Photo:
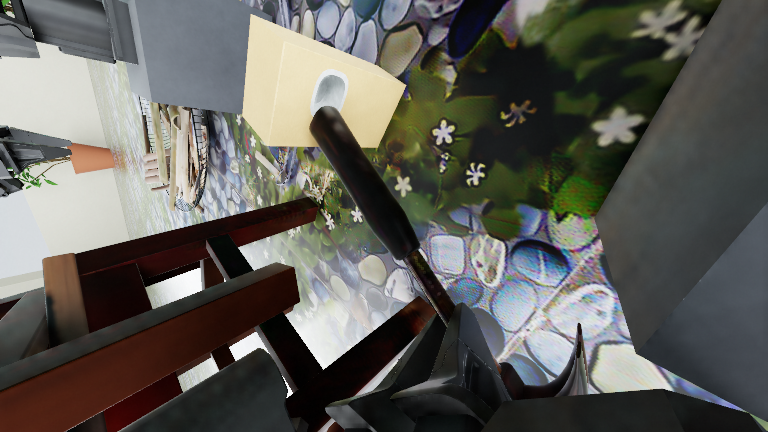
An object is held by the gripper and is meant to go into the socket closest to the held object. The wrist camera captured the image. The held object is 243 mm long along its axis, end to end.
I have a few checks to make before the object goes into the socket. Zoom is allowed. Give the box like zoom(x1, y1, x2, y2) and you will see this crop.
zoom(250, 30, 460, 240)
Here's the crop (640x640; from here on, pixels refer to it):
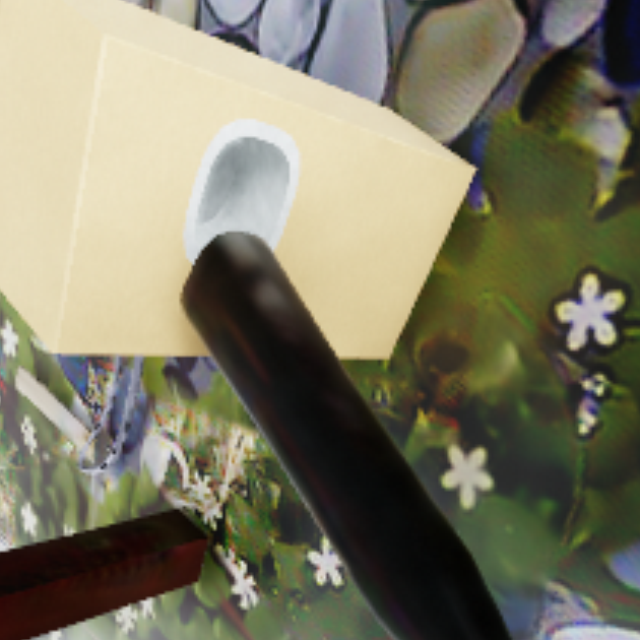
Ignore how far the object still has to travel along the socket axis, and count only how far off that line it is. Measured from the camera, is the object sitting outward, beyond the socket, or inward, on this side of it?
Outward
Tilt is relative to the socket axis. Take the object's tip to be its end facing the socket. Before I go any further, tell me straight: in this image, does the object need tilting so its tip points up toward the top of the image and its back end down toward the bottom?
No
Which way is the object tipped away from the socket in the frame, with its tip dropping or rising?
rising
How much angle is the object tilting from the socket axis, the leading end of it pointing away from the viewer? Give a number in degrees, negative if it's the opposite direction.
-3
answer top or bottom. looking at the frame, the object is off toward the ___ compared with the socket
bottom
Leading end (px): [221, 273]
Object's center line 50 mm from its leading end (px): [312, 416]
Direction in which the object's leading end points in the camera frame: [-0.52, -0.81, 0.27]
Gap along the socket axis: 3 mm
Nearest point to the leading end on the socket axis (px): [250, 211]
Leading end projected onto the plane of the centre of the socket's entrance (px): [215, 267]
